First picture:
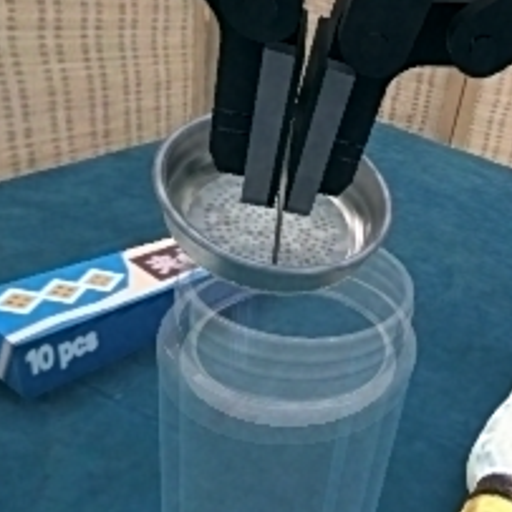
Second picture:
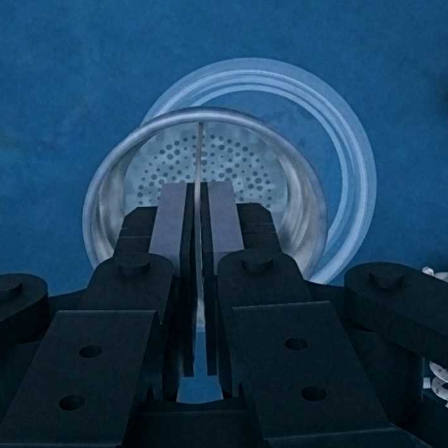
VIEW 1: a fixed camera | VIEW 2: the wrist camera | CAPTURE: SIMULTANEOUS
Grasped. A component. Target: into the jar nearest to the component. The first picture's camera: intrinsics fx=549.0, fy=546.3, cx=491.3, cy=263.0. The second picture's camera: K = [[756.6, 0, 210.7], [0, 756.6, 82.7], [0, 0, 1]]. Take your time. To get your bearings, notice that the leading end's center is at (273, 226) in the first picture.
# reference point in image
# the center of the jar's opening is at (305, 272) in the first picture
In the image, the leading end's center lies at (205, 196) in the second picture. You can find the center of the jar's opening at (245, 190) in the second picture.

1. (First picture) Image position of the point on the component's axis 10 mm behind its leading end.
(281, 198)
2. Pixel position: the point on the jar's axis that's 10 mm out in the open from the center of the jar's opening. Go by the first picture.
(309, 239)
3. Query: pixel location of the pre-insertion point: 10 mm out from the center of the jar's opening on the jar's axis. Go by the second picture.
(243, 195)
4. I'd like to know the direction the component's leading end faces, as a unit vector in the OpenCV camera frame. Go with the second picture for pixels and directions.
[-0.02, -0.31, 0.95]
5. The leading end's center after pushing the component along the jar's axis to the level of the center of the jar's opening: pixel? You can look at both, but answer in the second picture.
(210, 190)
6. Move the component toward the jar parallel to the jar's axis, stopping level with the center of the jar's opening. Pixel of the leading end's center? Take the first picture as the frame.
(269, 269)
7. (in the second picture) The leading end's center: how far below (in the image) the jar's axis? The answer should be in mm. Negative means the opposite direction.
0
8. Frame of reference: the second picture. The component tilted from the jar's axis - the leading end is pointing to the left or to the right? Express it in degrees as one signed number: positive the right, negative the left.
-6
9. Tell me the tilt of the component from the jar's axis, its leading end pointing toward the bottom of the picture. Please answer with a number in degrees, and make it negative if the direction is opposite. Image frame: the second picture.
-19
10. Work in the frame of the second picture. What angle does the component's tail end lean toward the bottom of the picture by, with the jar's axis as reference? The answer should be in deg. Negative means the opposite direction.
19
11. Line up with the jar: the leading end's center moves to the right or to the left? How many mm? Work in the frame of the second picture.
right, 9 mm
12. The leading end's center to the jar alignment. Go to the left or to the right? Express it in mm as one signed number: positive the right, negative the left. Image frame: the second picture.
9
